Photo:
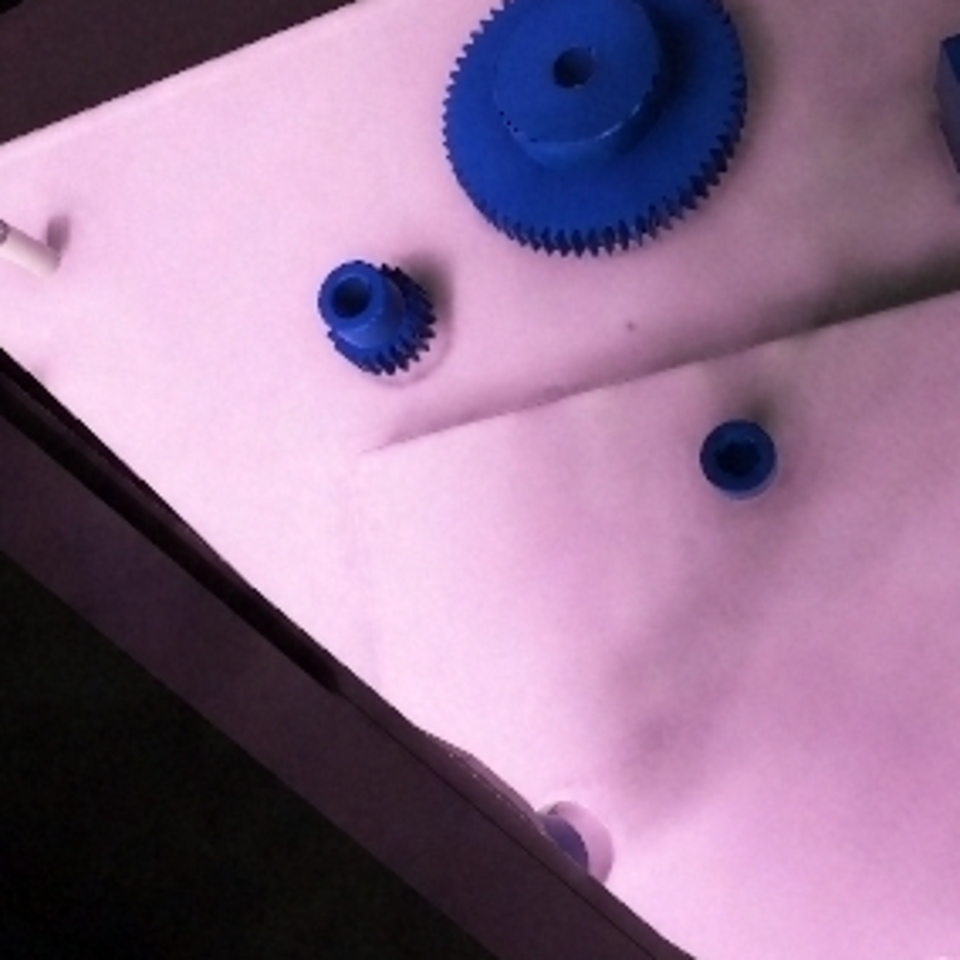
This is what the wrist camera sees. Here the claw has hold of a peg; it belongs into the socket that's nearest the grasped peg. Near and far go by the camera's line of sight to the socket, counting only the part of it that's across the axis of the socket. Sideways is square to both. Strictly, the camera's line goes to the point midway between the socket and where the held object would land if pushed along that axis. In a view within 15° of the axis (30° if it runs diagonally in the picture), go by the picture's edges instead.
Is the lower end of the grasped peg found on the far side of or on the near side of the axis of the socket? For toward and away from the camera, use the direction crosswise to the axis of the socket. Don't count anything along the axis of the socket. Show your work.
Leading end at (543, 866), socket at (566, 850)
Gap along the axis ≈ 27.4 mm
Pushed straight in, it lands at (582, 843)
Its miss has a component of 17.7 px to the near side
Scale that way ≈ 5.46 px/mm
Offset = 17.7 / 5.46 = 3.2 mm
=> near side
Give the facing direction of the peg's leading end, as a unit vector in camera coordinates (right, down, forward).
[0.47, 0.29, 0.83]
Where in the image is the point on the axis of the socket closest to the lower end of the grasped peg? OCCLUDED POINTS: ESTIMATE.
(524, 873)
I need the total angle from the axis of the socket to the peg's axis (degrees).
12°
